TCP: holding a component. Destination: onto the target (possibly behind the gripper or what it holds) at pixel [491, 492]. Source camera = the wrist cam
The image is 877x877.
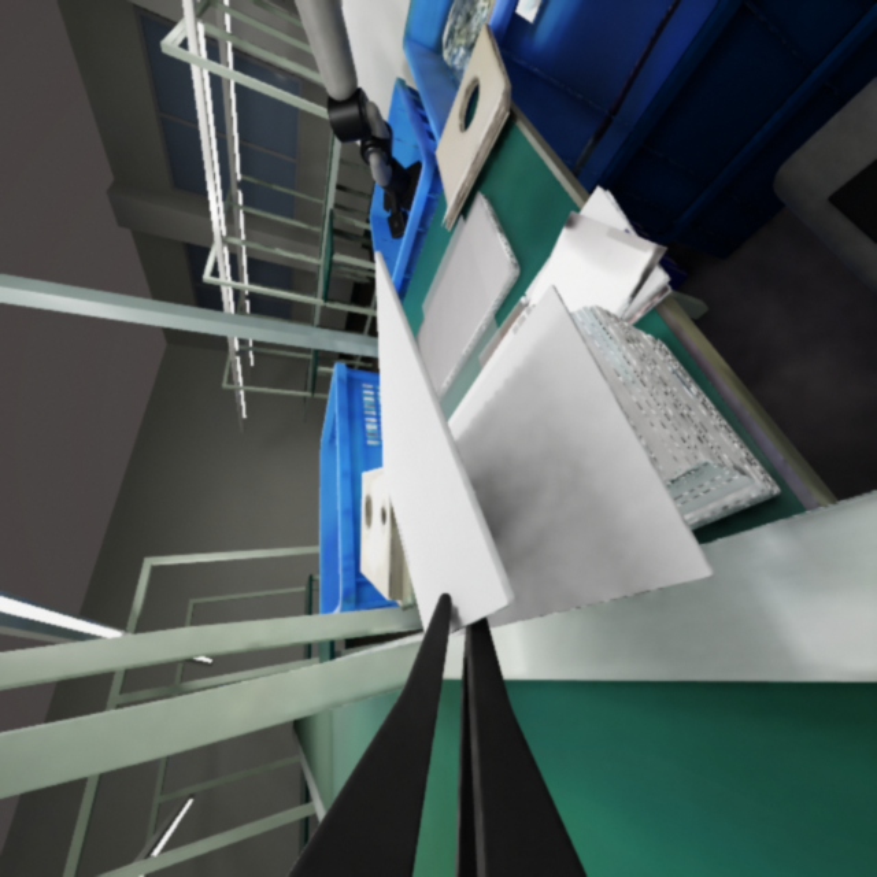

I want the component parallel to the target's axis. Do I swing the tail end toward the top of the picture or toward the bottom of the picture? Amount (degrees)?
13 degrees up

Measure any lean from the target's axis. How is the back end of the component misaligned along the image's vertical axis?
Tilted down

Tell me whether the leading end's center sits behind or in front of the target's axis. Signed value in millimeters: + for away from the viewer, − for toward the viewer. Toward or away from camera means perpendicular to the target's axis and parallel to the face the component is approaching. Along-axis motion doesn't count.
0

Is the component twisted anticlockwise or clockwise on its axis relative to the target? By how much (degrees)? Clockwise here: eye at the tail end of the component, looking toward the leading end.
2 degrees anticlockwise

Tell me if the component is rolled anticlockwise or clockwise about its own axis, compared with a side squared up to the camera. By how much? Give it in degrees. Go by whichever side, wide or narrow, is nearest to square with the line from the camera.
22 degrees anticlockwise

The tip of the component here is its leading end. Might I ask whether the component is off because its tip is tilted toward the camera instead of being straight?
Yes

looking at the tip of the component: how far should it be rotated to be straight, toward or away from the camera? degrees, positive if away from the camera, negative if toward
+11°

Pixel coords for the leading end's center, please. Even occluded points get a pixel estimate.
(412,494)

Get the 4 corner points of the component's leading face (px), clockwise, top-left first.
(380,250), (518,602), (431,643), (385,468)

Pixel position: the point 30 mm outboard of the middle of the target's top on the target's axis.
(434,493)

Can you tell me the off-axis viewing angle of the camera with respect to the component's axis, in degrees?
81

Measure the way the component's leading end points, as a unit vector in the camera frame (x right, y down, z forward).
[0.95, -0.19, 0.26]

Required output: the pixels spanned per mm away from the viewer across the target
1.1

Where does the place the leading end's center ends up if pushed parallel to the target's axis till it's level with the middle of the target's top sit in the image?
(491,493)

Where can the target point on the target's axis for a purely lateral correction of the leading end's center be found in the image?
(412,493)
